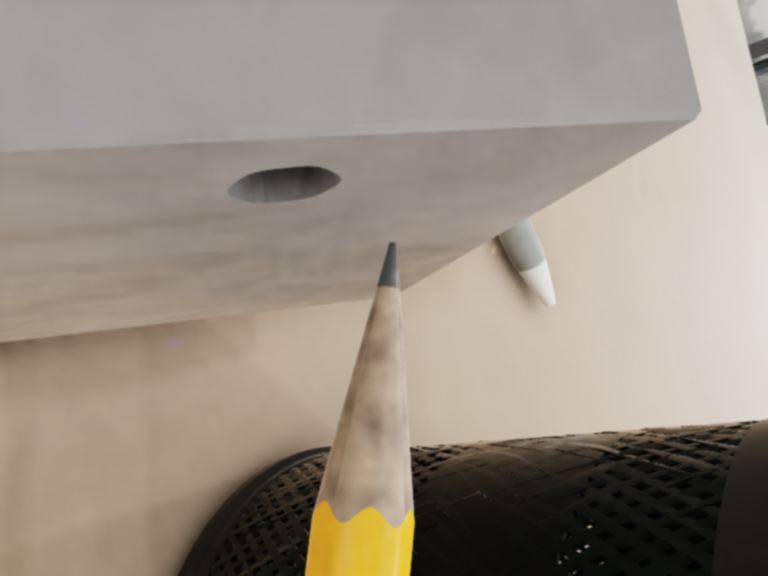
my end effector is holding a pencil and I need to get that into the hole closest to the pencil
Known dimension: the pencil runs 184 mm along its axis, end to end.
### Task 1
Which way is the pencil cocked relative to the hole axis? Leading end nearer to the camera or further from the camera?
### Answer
Further
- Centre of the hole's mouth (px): [284, 185]
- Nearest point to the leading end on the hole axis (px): [291, 237]
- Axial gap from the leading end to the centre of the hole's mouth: 3.6 mm
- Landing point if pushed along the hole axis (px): [386, 197]
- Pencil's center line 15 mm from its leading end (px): [372, 439]

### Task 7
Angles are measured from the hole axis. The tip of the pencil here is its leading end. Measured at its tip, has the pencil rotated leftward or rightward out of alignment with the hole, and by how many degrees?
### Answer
Rightward, 14.9°

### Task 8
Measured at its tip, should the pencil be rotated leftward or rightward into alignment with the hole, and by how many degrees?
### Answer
Leftward, 14.9°
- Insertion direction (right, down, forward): [-0.15, -0.98, 0.14]

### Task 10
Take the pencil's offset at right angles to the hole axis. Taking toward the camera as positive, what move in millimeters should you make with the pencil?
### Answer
6.5 mm
